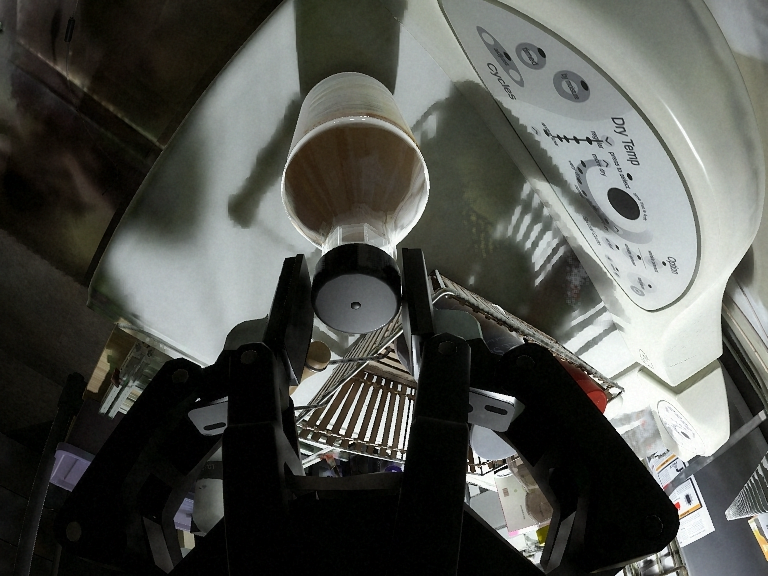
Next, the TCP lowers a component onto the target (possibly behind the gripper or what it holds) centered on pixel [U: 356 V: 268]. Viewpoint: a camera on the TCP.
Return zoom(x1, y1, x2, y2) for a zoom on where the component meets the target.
zoom(270, 180, 410, 320)
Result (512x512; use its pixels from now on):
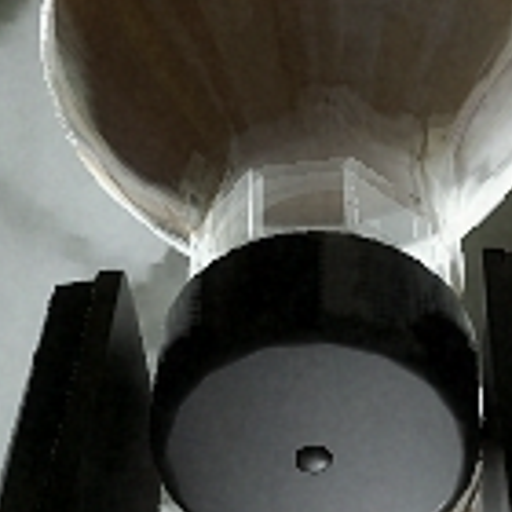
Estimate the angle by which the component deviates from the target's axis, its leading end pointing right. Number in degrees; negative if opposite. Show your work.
Leading end at x=317, y=361
10 mm back along its center line: x=312, y=433
If it were straight, that would be at x=322, y=435
The difference has a component of 9.4 px left
At about 11.34 px/mm, that's 9.4 / 11.34 = 0.8 mm
Its back end leans asin(0.8 / 10) = 5° that way, so its leading end points right
Final answer: 5
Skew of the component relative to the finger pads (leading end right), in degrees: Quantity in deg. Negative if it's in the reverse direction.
1
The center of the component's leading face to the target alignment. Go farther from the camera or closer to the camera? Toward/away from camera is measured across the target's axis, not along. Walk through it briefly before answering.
Leading end at x=317, y=361, target at x=317, y=322
Gap along the axis ≈ 3.2 mm
Pushed straight on, it lands at x=316, y=339
Its miss has a component of 17.1 px farther from the camera
Scale that way ≈ 8.15 px/mm
Offset = 17.1 / 8.15 = 2.1 mm
Final answer: Closer
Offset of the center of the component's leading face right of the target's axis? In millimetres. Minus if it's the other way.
-0.2
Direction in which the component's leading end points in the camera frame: [-0.01, -0.66, 0.75]
